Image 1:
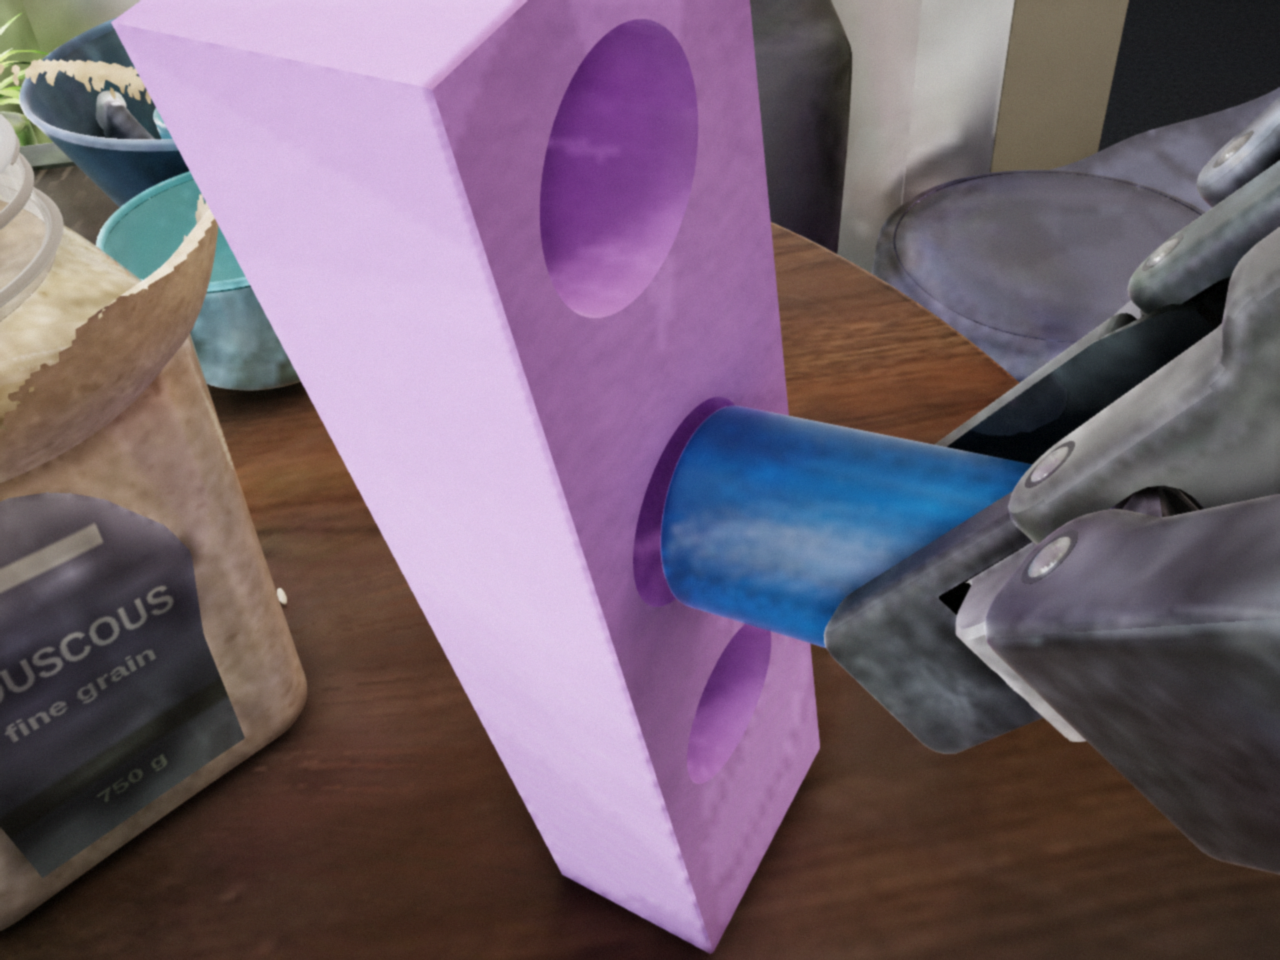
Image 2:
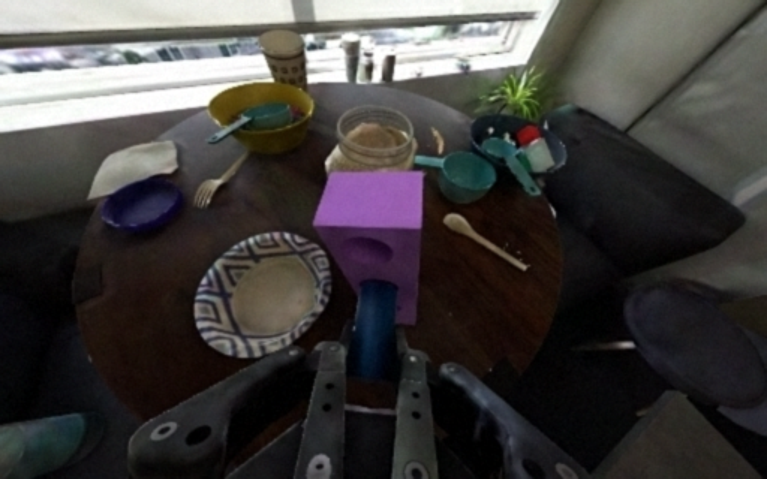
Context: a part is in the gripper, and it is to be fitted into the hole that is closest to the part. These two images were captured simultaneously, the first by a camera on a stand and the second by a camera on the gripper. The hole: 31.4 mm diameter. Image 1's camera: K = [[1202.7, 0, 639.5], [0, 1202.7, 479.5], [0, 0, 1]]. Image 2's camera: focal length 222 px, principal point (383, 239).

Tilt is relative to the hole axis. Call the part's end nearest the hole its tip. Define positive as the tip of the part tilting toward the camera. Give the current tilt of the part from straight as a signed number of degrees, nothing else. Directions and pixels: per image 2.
-7
